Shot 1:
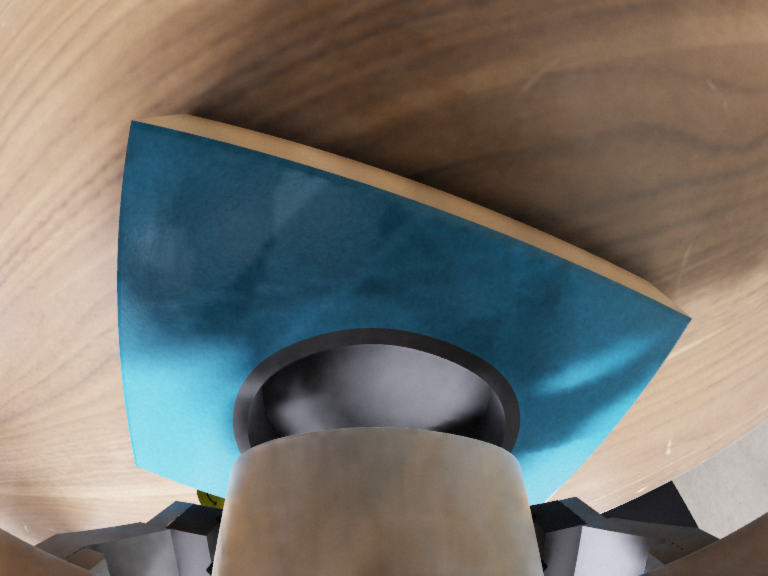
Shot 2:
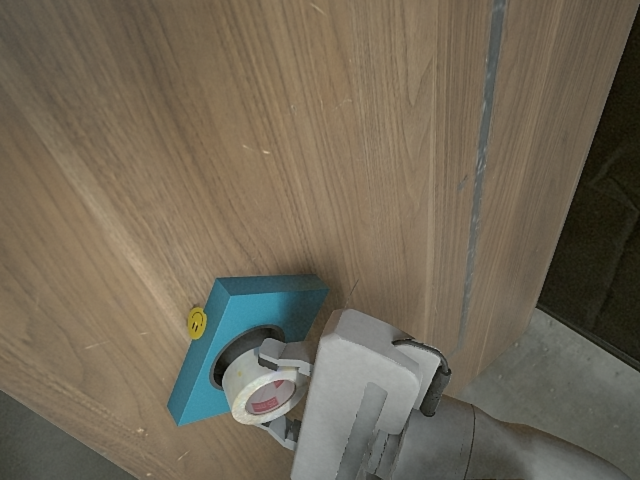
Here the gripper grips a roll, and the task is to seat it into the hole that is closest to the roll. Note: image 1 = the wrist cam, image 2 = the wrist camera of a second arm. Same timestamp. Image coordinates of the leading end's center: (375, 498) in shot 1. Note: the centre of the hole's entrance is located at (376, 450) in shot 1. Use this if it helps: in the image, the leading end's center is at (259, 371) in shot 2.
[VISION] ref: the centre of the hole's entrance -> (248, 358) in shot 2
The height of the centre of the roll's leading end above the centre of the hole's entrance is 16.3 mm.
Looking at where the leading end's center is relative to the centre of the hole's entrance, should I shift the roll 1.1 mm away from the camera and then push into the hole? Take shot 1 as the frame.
No. Swing the roll's tail end 11.3 deg toward the camera, pivoting on its leading end. Then make that move, and push it straight in.
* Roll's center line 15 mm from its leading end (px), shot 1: (377, 559)
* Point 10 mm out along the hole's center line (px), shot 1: (376, 480)
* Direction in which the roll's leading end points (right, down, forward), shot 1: [-0.03, -0.61, 0.79]
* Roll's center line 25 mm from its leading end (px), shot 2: (269, 394)
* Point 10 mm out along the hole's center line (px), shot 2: (254, 366)
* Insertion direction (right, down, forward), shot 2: [-0.60, -0.53, 0.60]
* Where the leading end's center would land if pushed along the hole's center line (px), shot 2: (249, 358)
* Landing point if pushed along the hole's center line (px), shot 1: (375, 447)
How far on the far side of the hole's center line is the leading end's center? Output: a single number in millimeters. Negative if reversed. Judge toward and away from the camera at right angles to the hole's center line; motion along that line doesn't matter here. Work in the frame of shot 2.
0.4
